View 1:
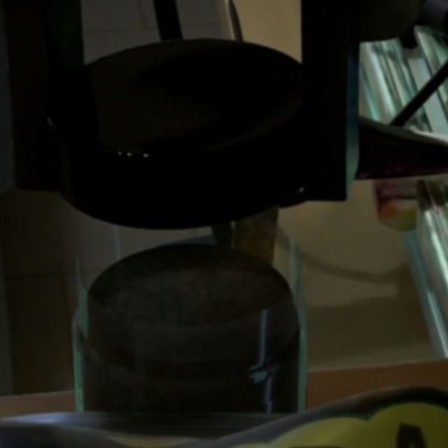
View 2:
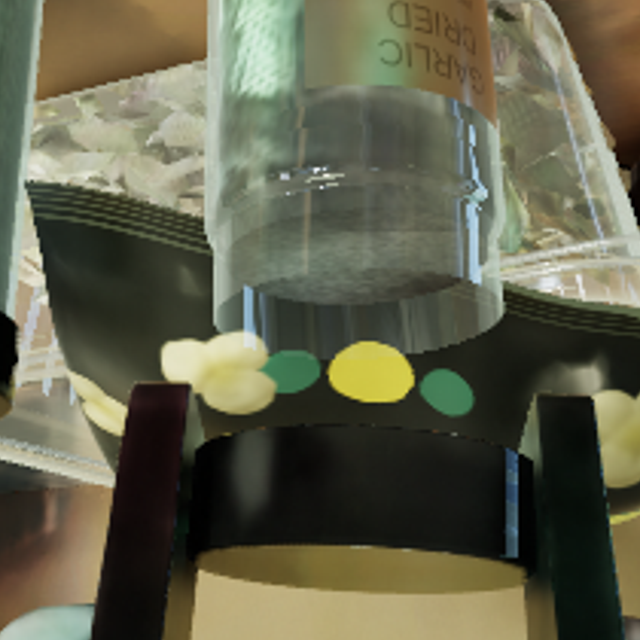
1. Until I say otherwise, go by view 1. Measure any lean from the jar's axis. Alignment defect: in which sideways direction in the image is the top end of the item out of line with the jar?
Left
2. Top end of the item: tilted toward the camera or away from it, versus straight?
Away
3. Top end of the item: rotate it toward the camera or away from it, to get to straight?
Toward
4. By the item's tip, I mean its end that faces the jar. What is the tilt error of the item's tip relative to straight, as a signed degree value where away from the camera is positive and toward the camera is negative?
-3°
